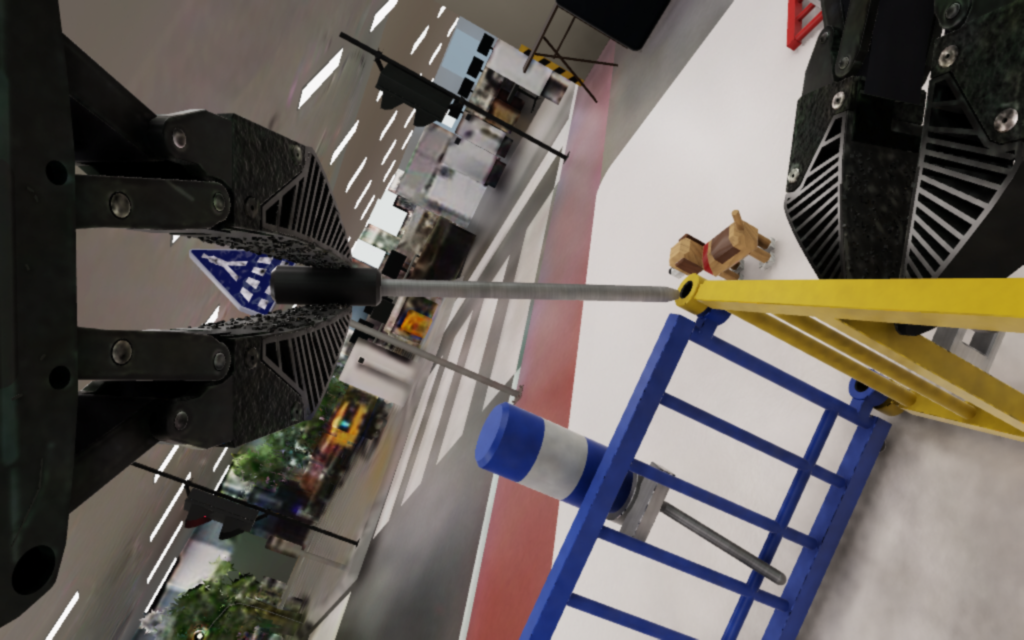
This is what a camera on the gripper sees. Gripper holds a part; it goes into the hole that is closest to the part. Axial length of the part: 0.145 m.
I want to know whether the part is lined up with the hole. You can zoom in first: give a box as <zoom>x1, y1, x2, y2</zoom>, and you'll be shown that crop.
<zoom>590, 220, 700, 330</zoom>
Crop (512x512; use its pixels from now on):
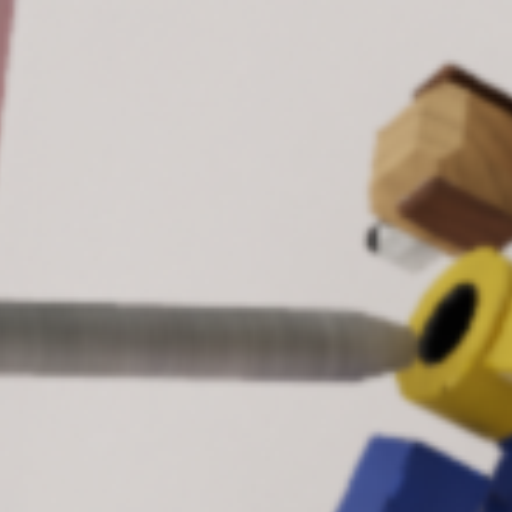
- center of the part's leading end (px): [409, 347]
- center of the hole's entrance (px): [447, 324]
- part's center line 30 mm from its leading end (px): [59, 339]
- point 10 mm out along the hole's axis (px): [347, 270]
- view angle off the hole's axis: 64°
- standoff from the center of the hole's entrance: 2.2 mm
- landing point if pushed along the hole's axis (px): [431, 359]
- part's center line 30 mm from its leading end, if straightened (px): [98, 185]
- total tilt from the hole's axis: 24°
